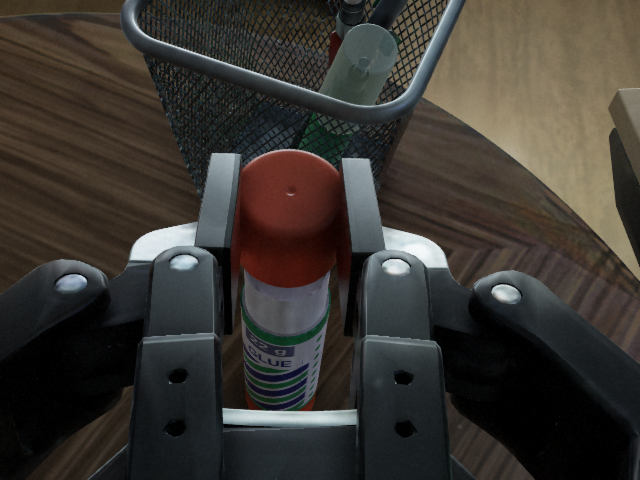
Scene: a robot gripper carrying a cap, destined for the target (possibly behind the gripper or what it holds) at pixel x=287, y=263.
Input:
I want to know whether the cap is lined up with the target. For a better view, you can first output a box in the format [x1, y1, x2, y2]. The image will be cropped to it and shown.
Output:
[150, 130, 390, 370]
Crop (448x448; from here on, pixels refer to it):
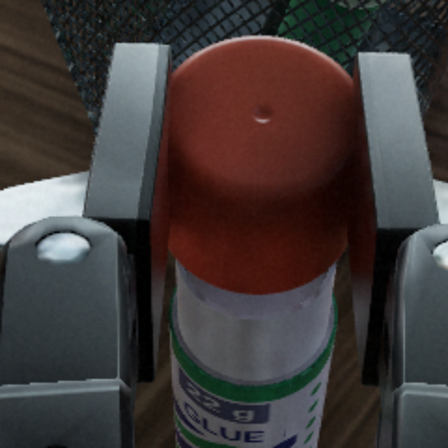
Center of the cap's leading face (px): (256, 209)
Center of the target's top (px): (256, 248)
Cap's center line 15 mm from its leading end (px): (260, 144)
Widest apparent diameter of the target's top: 163 px
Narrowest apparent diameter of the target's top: 139 px
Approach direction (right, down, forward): [-0.07, 0.54, 0.84]
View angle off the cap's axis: 32 degrees
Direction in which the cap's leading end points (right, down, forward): [-0.07, 0.54, 0.84]
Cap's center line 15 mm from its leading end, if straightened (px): (259, 144)
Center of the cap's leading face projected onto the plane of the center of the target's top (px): (253, 264)

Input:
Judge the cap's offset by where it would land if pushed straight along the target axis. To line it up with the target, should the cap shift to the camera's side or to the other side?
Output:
the other side

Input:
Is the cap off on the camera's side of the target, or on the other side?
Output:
the camera's side
